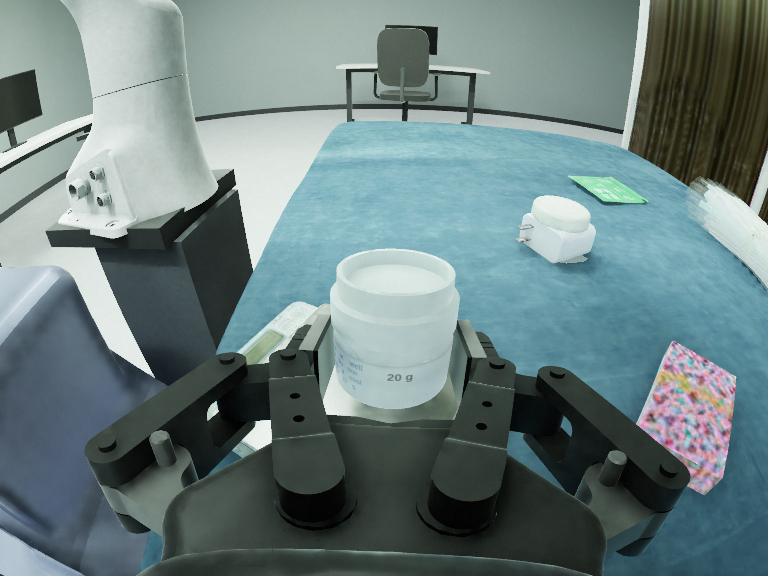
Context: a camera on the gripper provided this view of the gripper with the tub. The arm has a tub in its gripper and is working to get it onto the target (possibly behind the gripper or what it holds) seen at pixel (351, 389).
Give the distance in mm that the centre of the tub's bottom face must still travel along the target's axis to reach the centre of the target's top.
17.5 mm
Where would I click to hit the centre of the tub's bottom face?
(391, 373)
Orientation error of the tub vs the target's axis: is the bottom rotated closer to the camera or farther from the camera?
closer
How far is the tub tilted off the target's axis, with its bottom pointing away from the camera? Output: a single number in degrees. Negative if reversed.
-10
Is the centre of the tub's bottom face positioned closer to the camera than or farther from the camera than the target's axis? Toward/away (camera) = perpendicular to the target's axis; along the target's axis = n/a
closer
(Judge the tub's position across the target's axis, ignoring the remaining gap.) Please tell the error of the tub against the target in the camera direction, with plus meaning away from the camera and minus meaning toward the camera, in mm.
-6.0 mm
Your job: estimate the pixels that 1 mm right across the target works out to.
2.1
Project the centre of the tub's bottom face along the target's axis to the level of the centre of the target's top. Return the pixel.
(390, 398)
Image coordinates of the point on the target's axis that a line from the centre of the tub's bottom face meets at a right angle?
(349, 364)
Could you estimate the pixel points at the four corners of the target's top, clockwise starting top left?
(206, 416), (324, 301), (482, 355), (399, 527)
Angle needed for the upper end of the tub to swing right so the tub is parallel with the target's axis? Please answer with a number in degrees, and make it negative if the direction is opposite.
-1
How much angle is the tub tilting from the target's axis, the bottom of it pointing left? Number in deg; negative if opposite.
1
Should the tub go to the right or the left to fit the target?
It should go to the left.
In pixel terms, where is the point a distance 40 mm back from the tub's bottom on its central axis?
(395, 290)
